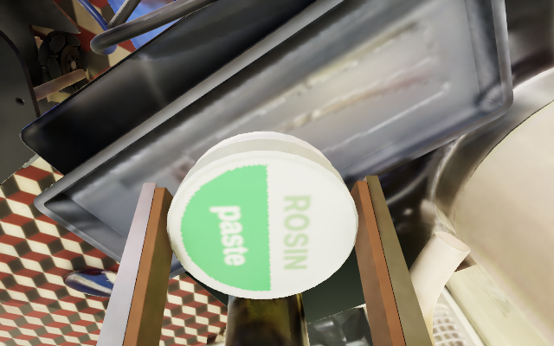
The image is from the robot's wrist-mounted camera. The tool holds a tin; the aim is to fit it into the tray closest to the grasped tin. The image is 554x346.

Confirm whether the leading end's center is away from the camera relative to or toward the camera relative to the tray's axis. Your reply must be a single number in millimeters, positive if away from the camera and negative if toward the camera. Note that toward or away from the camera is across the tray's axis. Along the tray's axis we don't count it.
-7.2
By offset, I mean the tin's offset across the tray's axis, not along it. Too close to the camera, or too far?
Too close.
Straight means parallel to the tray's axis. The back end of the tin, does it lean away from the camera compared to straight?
No
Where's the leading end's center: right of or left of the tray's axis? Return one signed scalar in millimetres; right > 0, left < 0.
0.0
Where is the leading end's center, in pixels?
[264, 205]
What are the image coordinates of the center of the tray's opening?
[262, 157]
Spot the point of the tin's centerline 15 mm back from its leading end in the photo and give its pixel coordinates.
[264, 231]
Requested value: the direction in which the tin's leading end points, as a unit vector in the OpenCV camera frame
[-0.04, -0.48, 0.88]
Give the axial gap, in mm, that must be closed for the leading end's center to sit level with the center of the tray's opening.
47.9 mm
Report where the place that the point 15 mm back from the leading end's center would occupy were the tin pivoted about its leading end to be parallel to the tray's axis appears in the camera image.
[265, 234]
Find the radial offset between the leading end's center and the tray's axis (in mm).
7.2 mm
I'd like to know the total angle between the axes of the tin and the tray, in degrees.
5°
